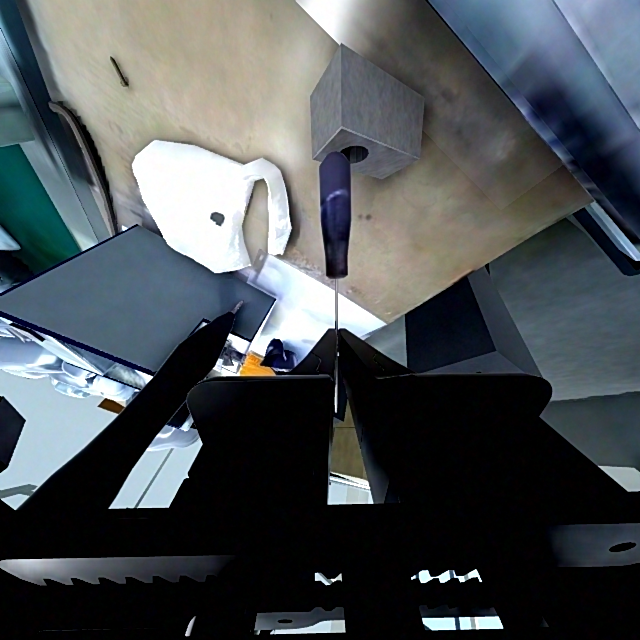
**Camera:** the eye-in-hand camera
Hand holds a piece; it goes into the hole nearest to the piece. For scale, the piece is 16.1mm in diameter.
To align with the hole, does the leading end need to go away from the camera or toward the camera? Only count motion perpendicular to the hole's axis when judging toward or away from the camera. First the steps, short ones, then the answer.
Leading end at (334, 158), hole at (352, 155)
Gap along the axis ≈ 6.6 mm
Pushed straight in, it lands at (334, 142)
Its miss has a component of 15.2 px toward the camera
Scale that way ≈ 1.2 px/mm
Offset = 15.2 / 1.2 = 12.7 mm
Answer: Away
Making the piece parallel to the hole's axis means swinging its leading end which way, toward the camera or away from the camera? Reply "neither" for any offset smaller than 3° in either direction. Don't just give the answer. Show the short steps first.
If it were straight, the piece would be seen about 64° from end-on
It's seen about 60° from end-on
Its tail end leans 64 - 60 = 4° toward the camera, so its leading end points away from the camera
Answer: Toward
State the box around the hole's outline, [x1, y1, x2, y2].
[337, 145, 368, 163]
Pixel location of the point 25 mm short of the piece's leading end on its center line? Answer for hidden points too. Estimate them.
(335, 213)
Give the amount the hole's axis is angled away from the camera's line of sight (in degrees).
64
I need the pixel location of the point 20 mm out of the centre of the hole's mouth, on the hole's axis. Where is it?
(352, 197)
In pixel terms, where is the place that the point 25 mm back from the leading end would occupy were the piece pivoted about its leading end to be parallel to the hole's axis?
(335, 214)
